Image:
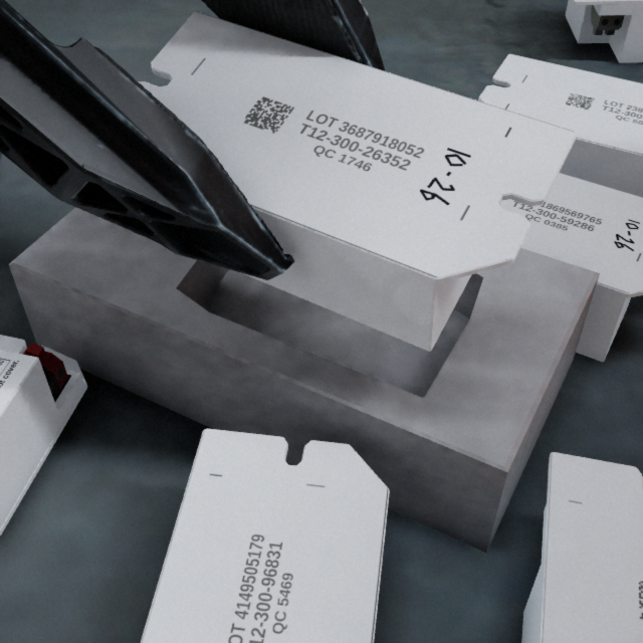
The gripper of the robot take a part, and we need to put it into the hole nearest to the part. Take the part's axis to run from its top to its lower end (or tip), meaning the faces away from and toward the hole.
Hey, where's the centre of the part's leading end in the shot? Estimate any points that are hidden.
[333, 221]
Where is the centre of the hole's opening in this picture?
[330, 281]
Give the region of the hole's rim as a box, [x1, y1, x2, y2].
[159, 190, 497, 398]
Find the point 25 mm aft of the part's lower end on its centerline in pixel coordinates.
[324, 140]
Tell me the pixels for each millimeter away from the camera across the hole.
2.9
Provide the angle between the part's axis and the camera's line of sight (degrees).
37°
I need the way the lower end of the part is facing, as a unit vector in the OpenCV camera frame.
[0.07, 0.51, 0.86]
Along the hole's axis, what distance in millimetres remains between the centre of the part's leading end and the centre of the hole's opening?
24.2 mm
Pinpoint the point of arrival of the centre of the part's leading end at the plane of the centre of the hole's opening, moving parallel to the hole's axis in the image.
[332, 303]
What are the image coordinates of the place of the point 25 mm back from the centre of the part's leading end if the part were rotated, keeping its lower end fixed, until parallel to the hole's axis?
[333, 119]
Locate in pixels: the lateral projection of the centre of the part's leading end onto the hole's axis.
[330, 200]
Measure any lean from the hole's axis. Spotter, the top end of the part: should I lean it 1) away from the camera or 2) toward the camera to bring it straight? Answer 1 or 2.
1
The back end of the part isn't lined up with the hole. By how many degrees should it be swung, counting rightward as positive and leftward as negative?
+4°
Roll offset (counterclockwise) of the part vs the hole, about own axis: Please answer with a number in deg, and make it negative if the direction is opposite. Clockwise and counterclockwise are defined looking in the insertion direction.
0
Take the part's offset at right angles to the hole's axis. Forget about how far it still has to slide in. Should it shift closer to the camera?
No
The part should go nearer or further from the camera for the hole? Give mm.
Further, 7.3 mm.
